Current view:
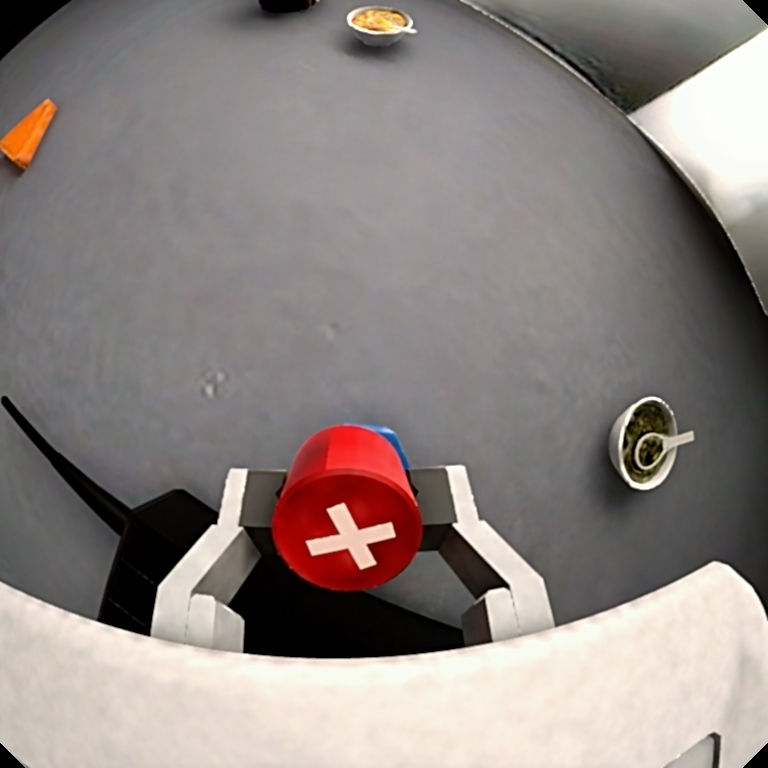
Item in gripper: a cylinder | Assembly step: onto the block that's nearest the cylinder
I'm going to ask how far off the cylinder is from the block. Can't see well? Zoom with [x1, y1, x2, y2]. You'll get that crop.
[250, 360, 510, 620]
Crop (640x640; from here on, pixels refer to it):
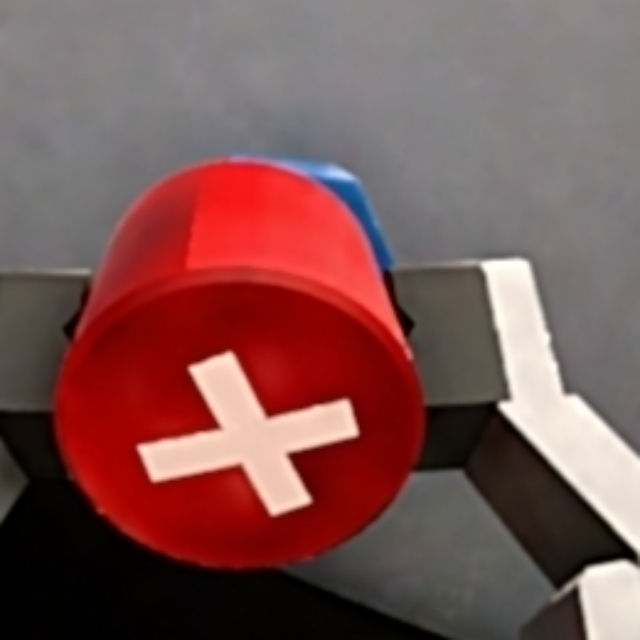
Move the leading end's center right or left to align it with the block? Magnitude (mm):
Right, 5.1 mm
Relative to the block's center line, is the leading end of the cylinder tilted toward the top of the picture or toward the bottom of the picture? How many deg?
Up, 12.7°
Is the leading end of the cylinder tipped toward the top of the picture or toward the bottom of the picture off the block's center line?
Up
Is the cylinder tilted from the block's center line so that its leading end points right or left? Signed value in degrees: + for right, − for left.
-0.2
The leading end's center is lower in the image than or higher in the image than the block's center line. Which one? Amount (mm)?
Higher, 1.9 mm
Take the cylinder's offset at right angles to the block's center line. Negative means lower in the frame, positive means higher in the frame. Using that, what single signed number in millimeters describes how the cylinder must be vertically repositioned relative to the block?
-1.9 mm
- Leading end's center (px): (239, 288)
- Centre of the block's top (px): (280, 285)
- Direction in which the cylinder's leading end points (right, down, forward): [-0.09, -0.16, 0.98]
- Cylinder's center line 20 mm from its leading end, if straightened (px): (237, 331)
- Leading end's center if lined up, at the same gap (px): (284, 304)
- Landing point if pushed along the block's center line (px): (240, 270)
